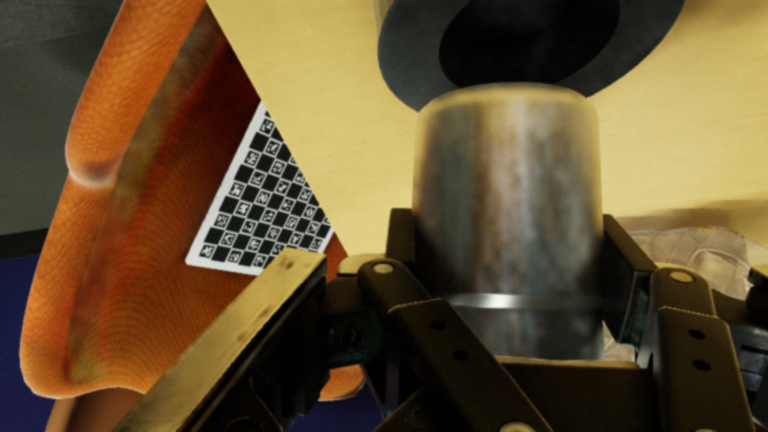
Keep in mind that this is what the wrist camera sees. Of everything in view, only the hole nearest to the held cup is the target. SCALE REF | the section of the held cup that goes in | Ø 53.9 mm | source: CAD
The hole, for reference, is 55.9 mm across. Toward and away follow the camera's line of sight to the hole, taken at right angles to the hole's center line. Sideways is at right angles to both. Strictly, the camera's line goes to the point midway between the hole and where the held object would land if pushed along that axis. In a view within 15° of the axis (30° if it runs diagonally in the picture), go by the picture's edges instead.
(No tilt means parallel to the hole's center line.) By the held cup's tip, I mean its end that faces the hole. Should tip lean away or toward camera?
away

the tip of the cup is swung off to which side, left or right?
right

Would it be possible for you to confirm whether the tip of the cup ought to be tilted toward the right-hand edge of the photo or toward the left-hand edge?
It ought to be tilted toward the left-hand edge.

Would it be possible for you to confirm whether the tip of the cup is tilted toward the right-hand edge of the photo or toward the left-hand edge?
It is tilted toward the right-hand edge.

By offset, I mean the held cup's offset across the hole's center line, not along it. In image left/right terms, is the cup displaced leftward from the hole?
Yes
